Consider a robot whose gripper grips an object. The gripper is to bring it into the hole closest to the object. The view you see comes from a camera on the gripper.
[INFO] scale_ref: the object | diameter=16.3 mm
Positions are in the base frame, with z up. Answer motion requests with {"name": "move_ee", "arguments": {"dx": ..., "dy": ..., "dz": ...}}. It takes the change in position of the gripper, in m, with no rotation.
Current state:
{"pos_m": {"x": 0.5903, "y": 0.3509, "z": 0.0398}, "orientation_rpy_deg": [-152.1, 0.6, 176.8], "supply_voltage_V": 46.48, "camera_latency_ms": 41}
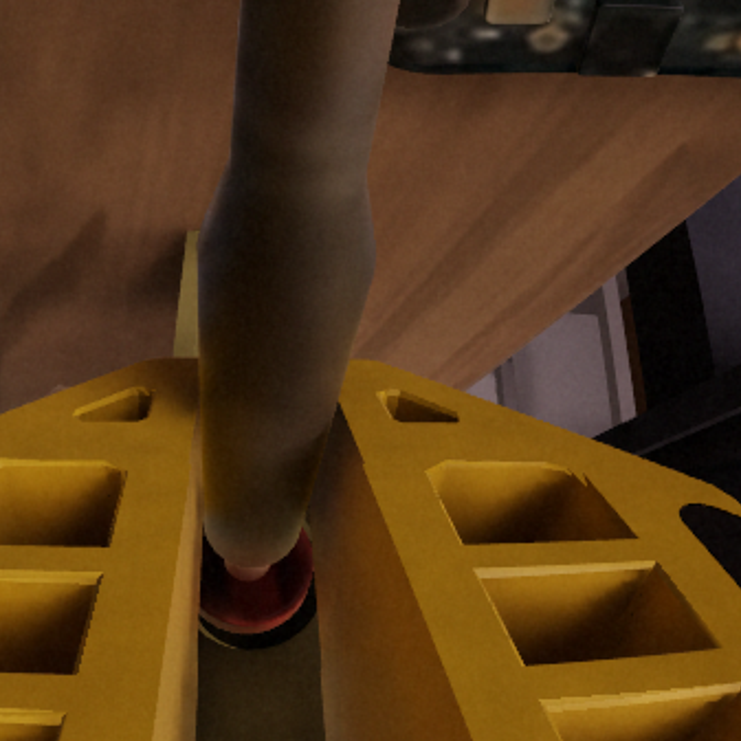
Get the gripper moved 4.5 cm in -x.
{"name": "move_ee", "arguments": {"dx": -0.0450, "dy": 0.0000, "dz": 0.0000}}
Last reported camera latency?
41 ms
